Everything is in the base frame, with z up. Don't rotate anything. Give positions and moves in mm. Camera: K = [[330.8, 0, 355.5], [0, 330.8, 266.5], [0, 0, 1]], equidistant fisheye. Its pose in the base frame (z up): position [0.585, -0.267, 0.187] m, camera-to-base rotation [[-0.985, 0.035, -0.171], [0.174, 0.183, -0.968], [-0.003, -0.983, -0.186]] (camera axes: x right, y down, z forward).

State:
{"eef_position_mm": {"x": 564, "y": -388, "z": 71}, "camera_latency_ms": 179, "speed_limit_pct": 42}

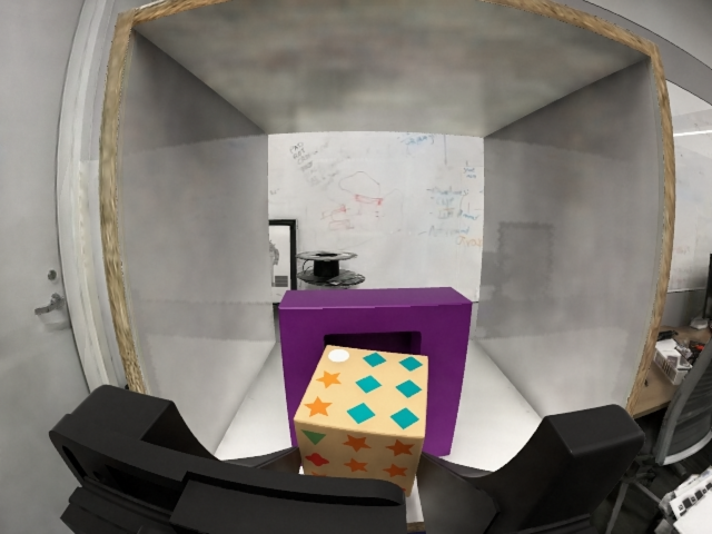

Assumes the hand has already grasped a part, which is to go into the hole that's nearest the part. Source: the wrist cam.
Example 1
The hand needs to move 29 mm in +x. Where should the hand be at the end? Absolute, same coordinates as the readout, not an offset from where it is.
{"x": 593, "y": -388, "z": 71}

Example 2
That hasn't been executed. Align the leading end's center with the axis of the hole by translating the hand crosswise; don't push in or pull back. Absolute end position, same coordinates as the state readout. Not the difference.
{"x": 564, "y": -388, "z": 70}
